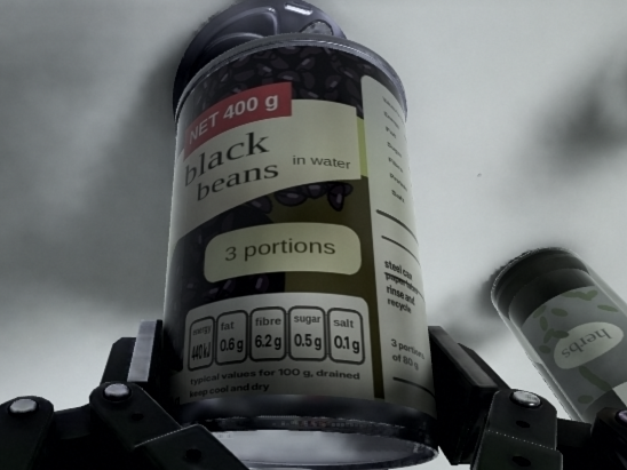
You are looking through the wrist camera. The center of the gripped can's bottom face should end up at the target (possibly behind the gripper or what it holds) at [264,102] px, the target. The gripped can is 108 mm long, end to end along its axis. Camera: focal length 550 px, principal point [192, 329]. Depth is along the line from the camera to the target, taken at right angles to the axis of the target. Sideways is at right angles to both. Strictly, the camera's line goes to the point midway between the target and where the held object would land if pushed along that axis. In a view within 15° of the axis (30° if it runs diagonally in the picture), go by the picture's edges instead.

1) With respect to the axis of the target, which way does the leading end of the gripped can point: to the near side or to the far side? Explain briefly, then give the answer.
Leading end at [286, 127]
50 mm back along its center line: [288, 260]
If it were straight, that would be at [319, 204]
The difference has a component of 50.8 px to the far side
At about 2.87 px/mm, that's 50.8 / 2.87 = 17.7 mm
Its rear end leans asin(17.7 / 50) = 21° that way, so its leading end points to the near side
So: Near side

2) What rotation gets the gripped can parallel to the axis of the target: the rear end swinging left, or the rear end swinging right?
Right

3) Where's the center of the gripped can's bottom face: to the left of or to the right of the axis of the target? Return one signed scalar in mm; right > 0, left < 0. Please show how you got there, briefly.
Leading end at [286, 127], target at [264, 102]
Gap along the axis ≈ 23.6 mm
Pushed straight on, it lands at [275, 101]
Its miss has a component of 10.5 px right
Scale that way ≈ 2.86 px/mm
Offset = 10.5 / 2.86 = 3.7 mm
So: 3.7

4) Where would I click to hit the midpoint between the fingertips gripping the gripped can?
[281, 343]

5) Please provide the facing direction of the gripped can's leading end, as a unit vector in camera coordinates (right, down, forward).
[0.05, -0.93, 0.35]

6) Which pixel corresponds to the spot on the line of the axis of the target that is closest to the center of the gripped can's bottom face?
[275, 128]
